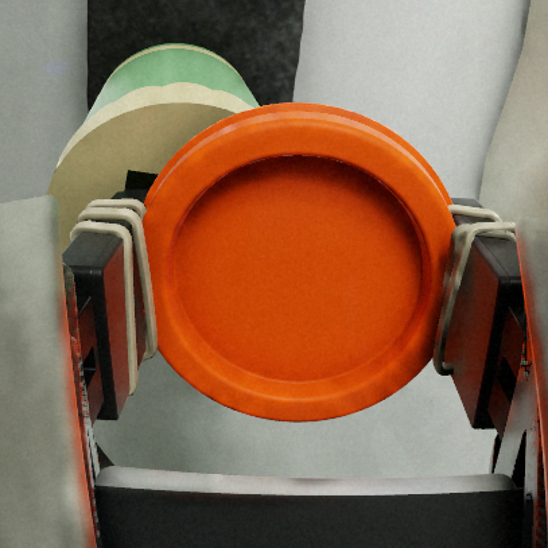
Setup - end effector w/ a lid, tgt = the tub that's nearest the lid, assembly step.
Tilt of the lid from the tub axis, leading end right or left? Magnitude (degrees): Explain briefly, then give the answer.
Leading end at (298, 267)
10 mm back along its center line: (297, 294)
If it were straight, that would be at (309, 307)
The difference has a component of 10.0 px left
At about 6.94 px/mm, that's 10.0 / 6.94 = 1.4 mm
Its back end leans asin(1.4 / 10) = 8° that way, so its leading end points right
Answer: 8 deg right

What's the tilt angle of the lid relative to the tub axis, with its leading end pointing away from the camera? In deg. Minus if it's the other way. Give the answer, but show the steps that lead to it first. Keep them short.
Leading end at (298, 267)
10 mm back along its center line: (297, 294)
If it were straight, that would be at (309, 307)
The difference has a component of 12.9 px toward the camera
At about 5.41 px/mm, that's 12.9 / 5.41 = 2.4 mm
Its back end leans asin(2.4 / 10) = 14° that way, so its leading end points away from the camera
Answer: 14

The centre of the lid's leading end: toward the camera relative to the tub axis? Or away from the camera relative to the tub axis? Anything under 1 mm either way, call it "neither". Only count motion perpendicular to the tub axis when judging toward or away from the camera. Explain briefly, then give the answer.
Leading end at (298, 267), tub at (178, 232)
Gap along the axis ≈ 12.2 mm
Pushed straight on, it lands at (286, 226)
Its miss has a component of 11.2 px away from the camera
Scale that way ≈ 4.99 px/mm
Offset = 11.2 / 4.99 = 2.2 mm
Answer: away

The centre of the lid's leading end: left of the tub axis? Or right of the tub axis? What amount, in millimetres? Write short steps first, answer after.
Leading end at (298, 267), tub at (178, 232)
Gap along the axis ≈ 12.2 mm
Pushed straight on, it lands at (286, 226)
Its miss has a component of 107.4 px right
Scale that way ≈ 5.89 px/mm
Offset = 107.4 / 5.89 = 18.2 mm
Answer: 18.2 mm right
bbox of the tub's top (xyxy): [43, 103, 313, 336]
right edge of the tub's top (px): (314, 210)
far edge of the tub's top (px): (201, 335)
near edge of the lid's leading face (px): (283, 102)
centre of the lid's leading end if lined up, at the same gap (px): (180, 274)
